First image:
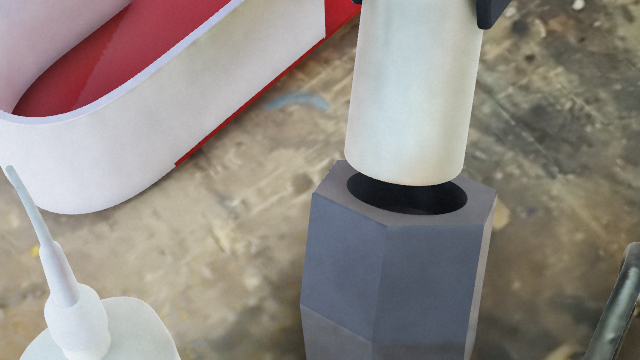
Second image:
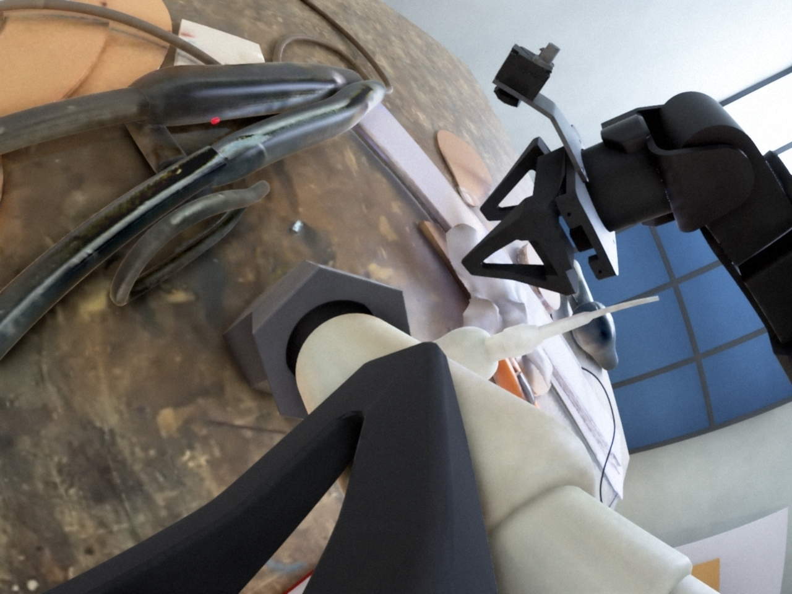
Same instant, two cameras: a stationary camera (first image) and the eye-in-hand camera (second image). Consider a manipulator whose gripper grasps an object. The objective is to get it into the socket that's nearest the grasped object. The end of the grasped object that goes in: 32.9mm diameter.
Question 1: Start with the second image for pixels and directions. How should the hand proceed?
Move the object 1.2 mm left and 1.9 mm up in the image. Then guide it straight in.
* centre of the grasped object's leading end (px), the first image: (402, 164)
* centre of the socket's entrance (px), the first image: (407, 190)
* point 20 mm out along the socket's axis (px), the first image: (416, 123)
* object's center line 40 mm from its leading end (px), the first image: (421, 26)
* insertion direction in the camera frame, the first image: [-0.11, 0.92, 0.37]
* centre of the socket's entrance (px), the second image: (341, 354)
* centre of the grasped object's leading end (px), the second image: (351, 367)
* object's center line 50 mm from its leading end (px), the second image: (431, 456)
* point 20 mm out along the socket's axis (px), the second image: (359, 377)
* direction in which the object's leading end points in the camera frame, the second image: [-0.38, -0.14, 0.91]
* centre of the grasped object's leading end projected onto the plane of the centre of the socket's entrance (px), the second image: (345, 360)
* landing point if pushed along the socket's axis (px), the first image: (399, 188)
